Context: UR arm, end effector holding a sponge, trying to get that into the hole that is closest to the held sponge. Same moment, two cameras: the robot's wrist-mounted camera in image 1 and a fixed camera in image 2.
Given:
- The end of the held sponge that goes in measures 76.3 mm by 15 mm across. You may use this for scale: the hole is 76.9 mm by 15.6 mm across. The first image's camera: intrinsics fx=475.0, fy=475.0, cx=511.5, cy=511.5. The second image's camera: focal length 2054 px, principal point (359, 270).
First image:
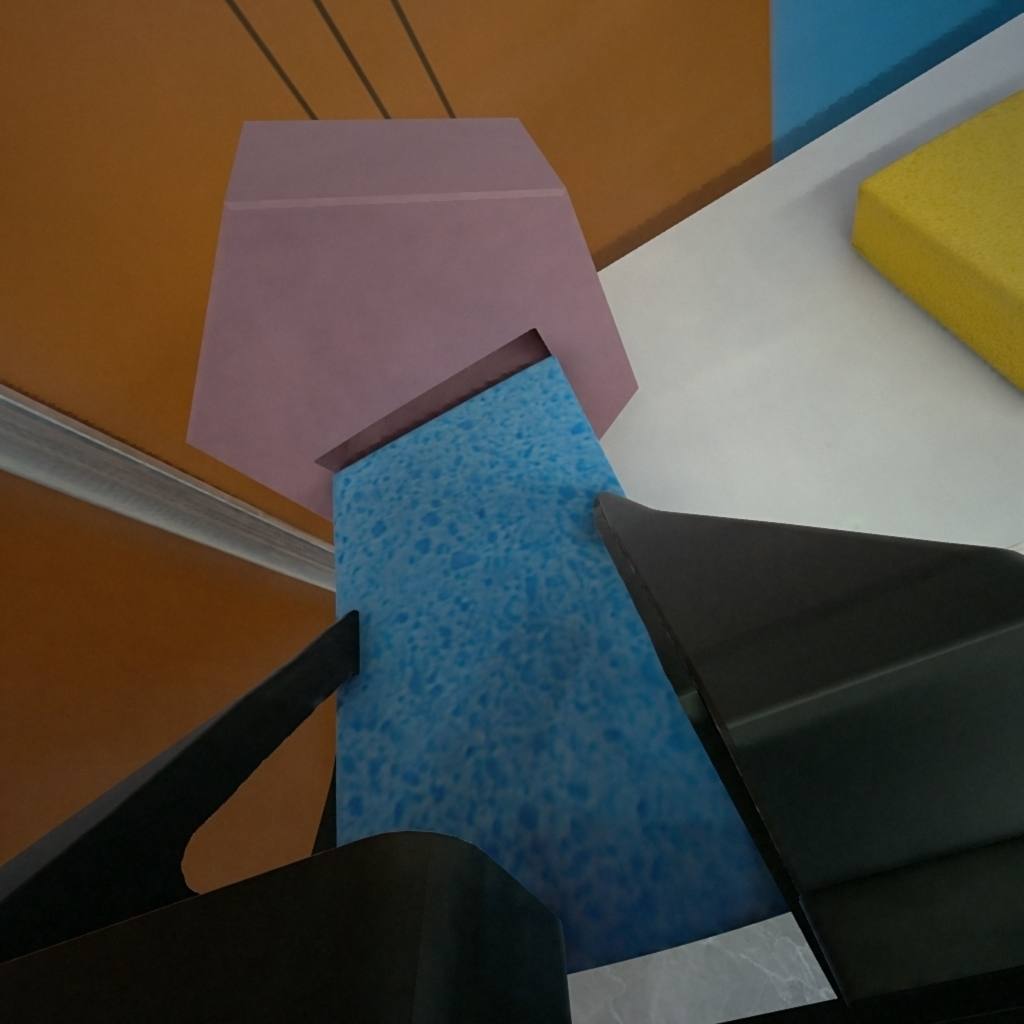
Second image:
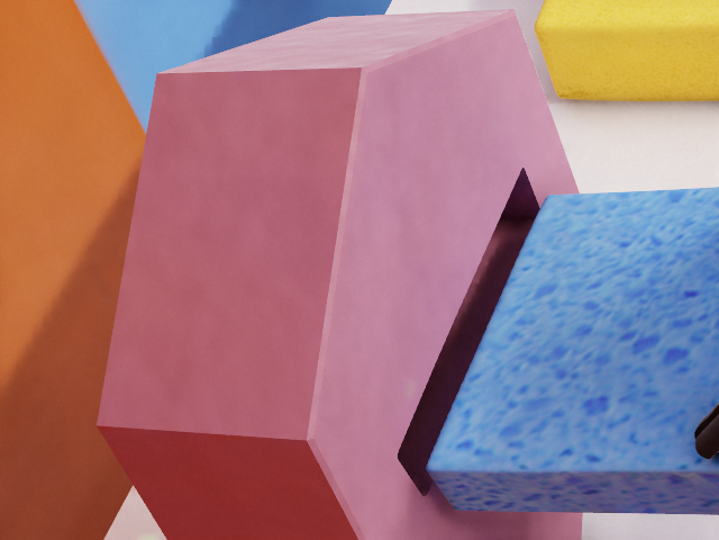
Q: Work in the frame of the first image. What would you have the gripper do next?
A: Swing the sponge's back end 3° to the far side, pivoting on its leading end. Roll it 2° counterclockwise, as seen from its back end. Move the sponge 3.7 mm left and 5.7 mm to the near side. Then slide it straight in.
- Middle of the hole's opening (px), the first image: (431, 414)
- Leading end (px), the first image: (447, 430)
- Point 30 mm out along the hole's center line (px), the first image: (446, 494)
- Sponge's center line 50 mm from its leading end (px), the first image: (478, 570)
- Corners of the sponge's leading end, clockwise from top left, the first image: (332, 472), (551, 350), (568, 387), (363, 496)
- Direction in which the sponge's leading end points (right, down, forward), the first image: [-0.23, -0.77, 0.60]
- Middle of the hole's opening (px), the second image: (475, 328)
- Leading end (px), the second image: (496, 348)
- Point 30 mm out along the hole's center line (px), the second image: (620, 333)
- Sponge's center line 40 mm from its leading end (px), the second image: (689, 345)
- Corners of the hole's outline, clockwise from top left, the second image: (523, 164), (544, 219), (422, 505), (396, 450)
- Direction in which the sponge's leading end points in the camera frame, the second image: [-0.87, 0.03, 0.49]
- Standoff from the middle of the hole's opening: 2.1 mm
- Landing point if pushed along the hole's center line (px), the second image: (486, 348)
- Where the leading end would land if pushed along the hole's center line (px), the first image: (446, 425)
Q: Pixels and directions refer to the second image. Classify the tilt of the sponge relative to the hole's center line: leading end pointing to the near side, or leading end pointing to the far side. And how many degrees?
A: Far side, 1°
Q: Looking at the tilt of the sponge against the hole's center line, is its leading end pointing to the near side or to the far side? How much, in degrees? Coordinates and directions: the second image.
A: Far side, 1°
